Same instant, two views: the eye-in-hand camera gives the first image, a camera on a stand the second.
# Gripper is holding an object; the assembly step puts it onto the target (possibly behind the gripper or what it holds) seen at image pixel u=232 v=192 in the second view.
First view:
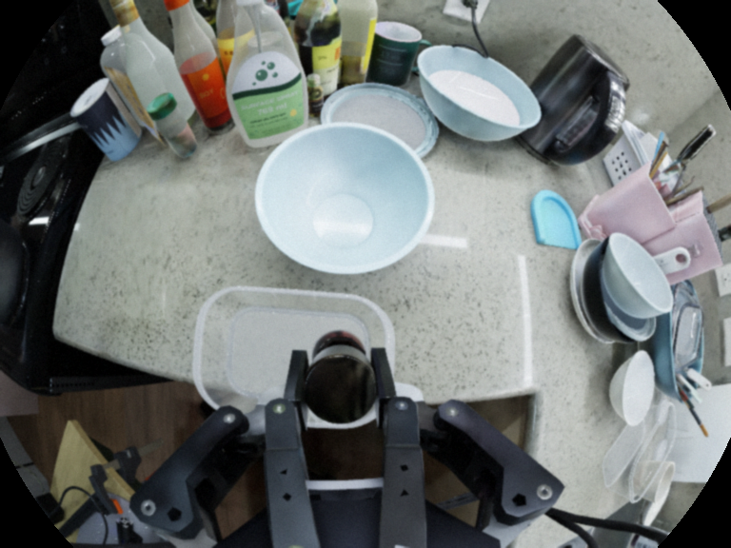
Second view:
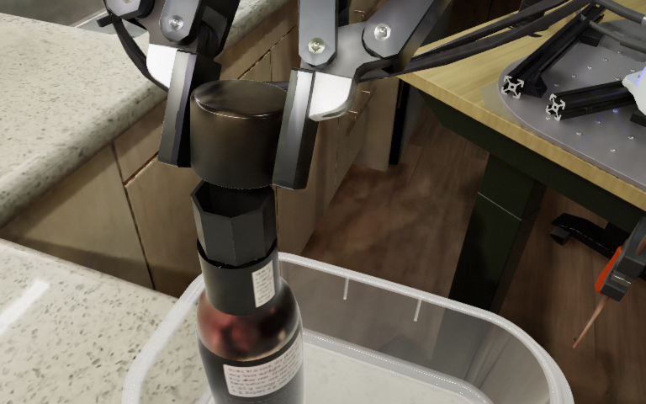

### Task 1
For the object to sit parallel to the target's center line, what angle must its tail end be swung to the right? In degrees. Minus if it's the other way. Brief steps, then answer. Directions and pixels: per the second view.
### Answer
Leading end at (240, 164)
20 mm back along its center line: (242, 111)
If it were straight, that would be at (236, 115)
The difference has a component of 7.0 px to the right
At about 3.08 px/mm, that's 7.0 / 3.08 = 2.3 mm
Its tail end leans asin(2.3 / 20) = 7° that way, so its leading end points to the left
So: -7
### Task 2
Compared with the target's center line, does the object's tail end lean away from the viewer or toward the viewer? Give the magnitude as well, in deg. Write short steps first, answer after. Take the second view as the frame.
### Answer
If it were straight, the object would be seen about 54° from end-on
It's seen about 62° from end-on
Its tail end leans 62 - 54 = 8° away from the viewer, so its leading end points toward the viewer
So: 8 degrees away
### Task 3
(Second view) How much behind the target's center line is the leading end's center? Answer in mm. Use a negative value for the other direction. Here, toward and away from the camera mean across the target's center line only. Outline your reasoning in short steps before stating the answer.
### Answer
Leading end at (240, 164), target at (232, 192)
Gap along the axis ≈ 6.8 mm
Pushed straight on, it lands at (242, 180)
Its miss has a component of 11.3 px away from the viewer
Scale that way ≈ 1.76 px/mm
Offset = 11.3 / 1.76 = 6.4 mm
So: +6.4
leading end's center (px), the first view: (340, 376)
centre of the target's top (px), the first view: (341, 361)
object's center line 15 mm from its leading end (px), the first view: (340, 384)
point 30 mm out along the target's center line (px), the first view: (342, 364)
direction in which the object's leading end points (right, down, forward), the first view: [-0.07, 0.09, 0.99]
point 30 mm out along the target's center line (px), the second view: (223, 118)
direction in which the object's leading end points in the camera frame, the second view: [-0.11, 0.85, 0.52]
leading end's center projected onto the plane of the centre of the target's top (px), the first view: (340, 374)
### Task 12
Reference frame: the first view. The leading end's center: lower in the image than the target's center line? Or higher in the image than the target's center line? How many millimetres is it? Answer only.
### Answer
7.6 mm lower
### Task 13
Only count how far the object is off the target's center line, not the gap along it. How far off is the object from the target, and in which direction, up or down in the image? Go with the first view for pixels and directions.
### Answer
7.6 mm down
